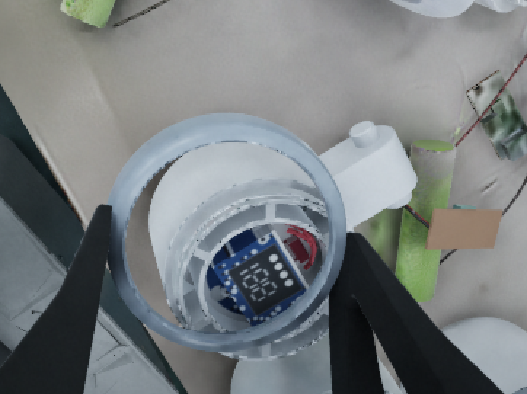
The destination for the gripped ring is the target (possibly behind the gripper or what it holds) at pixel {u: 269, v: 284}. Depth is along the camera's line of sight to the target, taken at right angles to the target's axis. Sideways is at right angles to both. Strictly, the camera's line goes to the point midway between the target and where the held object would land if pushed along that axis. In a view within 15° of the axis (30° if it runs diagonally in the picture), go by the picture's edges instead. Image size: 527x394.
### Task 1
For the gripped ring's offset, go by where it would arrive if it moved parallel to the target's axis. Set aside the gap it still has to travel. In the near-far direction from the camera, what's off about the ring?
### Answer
It's too near the camera.
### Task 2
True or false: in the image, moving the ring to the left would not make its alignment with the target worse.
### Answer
False
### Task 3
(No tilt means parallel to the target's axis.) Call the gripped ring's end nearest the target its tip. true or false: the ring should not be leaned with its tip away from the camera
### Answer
true
